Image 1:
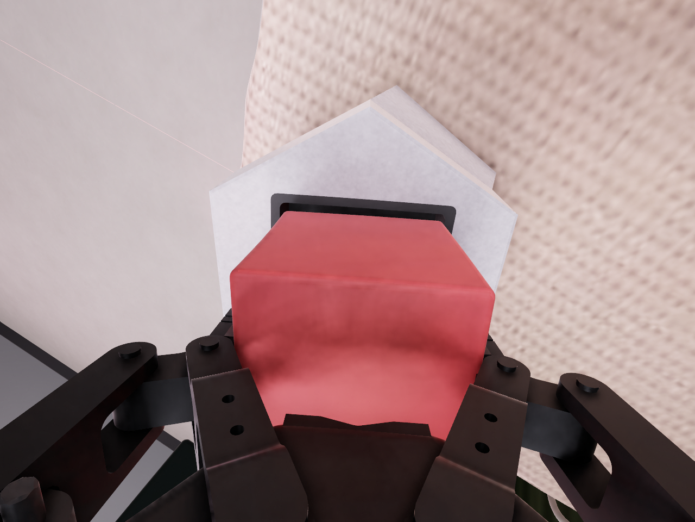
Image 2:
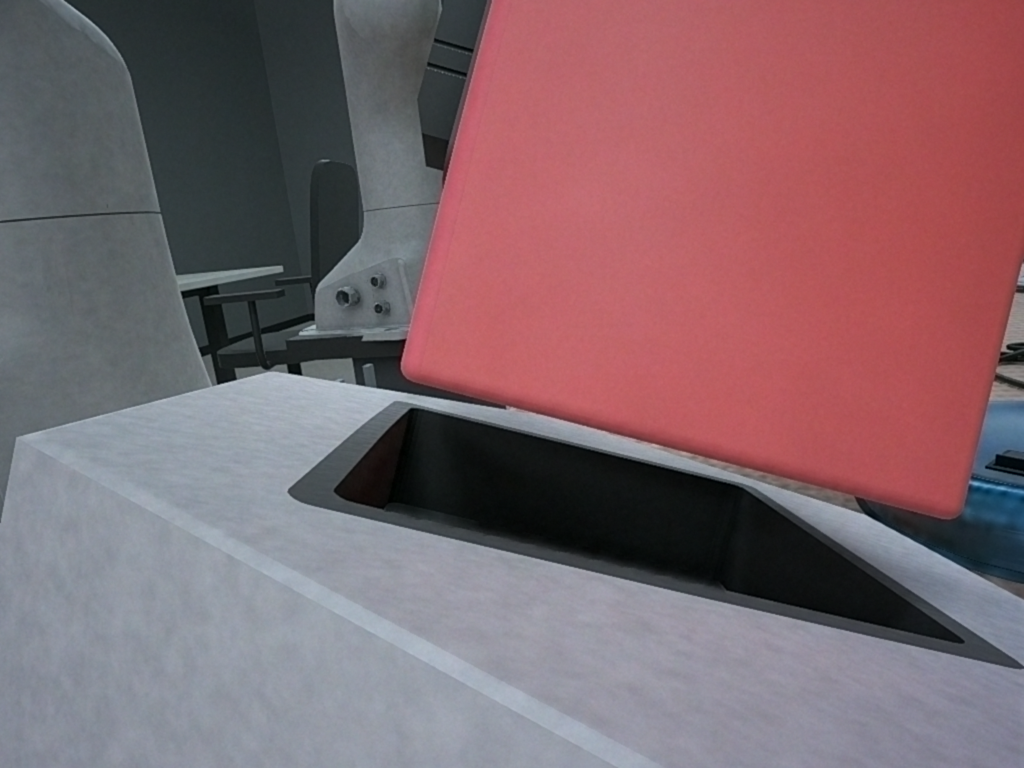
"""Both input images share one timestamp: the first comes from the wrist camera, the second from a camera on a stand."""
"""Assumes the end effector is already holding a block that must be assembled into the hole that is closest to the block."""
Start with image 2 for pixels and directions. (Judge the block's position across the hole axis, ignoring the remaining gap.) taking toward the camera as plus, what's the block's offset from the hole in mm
-1.9 mm

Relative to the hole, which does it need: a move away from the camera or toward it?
toward

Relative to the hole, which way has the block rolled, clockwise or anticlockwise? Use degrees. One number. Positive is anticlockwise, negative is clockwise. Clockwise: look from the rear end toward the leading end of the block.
0

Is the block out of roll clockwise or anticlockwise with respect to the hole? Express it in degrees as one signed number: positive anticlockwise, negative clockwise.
0

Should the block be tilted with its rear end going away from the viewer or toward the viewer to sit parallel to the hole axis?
toward

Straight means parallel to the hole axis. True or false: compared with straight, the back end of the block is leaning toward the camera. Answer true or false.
false

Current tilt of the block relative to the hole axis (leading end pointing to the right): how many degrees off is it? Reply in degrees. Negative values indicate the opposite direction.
1

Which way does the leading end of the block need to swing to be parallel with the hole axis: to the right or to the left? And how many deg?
left, 1°

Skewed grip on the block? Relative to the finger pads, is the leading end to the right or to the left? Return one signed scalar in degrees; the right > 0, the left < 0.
0
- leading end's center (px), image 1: (356,287)
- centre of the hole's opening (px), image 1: (355,280)
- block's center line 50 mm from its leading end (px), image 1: (355,349)
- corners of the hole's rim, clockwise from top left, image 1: (278,201), (446,214), (420,346), (281,335)
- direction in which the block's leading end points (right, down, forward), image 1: [0.04, -0.36, 0.93]
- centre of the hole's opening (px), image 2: (605,489)
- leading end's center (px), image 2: (621,433)
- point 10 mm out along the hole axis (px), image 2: (620,431)
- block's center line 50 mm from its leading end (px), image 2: (694,148)
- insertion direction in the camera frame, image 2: [-0.24, 0.97, 0.09]
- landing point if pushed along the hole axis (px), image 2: (607,487)
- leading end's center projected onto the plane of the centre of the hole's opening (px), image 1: (357,277)
